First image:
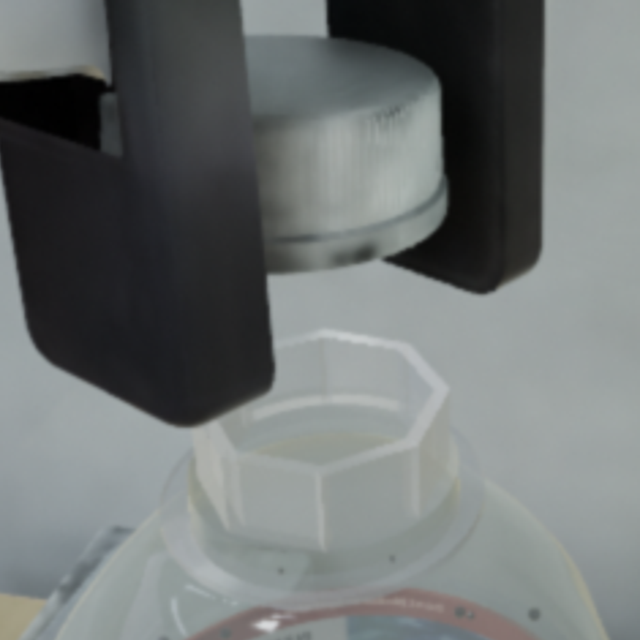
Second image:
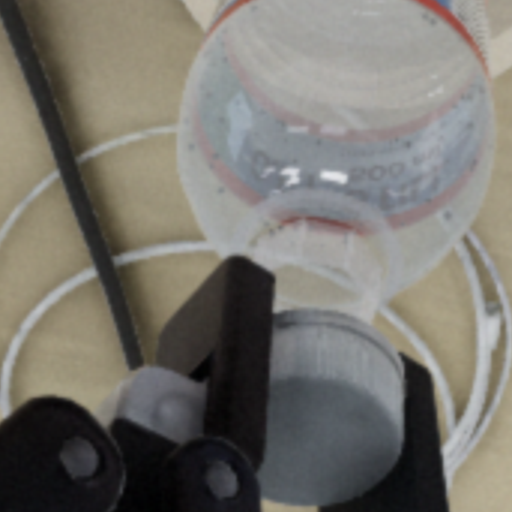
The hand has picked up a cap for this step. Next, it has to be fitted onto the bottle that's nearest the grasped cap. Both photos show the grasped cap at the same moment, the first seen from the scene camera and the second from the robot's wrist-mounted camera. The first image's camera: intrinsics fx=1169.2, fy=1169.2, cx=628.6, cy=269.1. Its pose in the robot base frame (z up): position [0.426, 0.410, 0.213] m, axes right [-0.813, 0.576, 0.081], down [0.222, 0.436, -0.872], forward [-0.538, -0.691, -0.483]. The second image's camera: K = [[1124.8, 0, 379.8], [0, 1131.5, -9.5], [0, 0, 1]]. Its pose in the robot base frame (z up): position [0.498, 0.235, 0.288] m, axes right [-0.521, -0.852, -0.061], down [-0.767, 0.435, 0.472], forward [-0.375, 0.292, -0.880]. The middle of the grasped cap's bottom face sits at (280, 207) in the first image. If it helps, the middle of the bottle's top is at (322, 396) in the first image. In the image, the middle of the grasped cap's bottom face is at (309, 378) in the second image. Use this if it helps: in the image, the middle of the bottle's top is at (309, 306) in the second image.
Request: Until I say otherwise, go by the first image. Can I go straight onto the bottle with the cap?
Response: Not yet. Swing the cap's back end 5 degrees to the near side, pivoting on its leading end. Shift the cap 2.6 mm right and 2.9 mm to the near side. Then push it straight on.
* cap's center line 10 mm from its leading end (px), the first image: (274, 95)
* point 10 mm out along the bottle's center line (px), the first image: (317, 303)
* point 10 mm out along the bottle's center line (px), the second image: (301, 351)
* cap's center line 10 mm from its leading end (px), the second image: (307, 433)
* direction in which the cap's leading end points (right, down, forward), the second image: [-0.03, -0.47, 0.88]
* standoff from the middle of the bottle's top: 18.3 mm
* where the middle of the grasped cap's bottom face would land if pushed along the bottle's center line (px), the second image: (322, 292)
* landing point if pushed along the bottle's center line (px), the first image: (292, 381)
